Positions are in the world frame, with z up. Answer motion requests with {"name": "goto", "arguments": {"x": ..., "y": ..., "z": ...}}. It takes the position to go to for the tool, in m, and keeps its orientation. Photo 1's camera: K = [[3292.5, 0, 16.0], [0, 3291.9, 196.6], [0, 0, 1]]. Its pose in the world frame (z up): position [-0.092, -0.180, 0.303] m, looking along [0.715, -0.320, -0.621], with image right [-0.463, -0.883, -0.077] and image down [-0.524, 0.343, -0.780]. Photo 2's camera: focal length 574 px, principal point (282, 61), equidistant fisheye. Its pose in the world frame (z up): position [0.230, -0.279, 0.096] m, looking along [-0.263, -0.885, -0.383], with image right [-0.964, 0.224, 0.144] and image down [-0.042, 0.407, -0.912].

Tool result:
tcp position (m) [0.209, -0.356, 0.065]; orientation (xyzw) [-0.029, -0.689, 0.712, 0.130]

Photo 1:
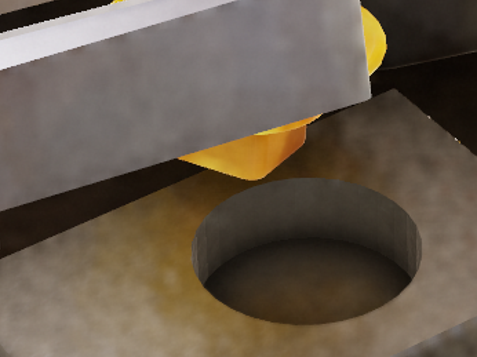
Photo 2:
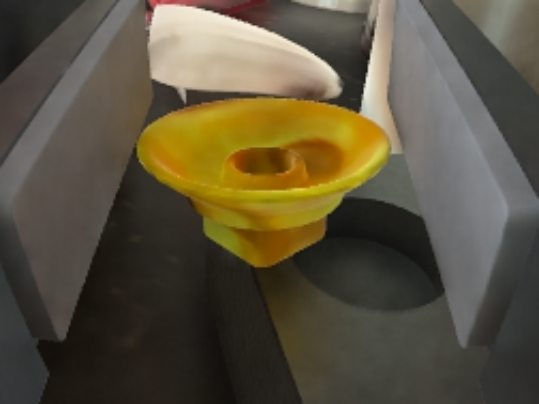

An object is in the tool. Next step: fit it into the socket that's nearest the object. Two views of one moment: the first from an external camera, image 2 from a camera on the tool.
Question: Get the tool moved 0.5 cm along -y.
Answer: {"name": "goto", "arguments": {"x": 0.209, "y": -0.361, "z": 0.065}}
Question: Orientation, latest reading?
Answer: [-0.029, -0.689, 0.712, 0.130]
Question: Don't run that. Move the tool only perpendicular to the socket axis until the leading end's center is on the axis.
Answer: {"name": "goto", "arguments": {"x": 0.190, "y": -0.355, "z": 0.065}}
